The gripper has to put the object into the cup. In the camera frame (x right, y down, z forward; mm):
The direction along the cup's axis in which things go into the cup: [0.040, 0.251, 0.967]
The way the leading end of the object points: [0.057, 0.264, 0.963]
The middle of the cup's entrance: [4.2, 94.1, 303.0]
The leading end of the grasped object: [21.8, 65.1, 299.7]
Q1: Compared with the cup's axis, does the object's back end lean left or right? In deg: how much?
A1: left, 1 degree
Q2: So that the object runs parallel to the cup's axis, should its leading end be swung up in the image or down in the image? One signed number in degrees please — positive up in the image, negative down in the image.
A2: 1
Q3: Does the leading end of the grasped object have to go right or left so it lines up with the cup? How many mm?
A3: left, 18 mm
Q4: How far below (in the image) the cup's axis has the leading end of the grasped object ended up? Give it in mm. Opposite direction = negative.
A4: -27
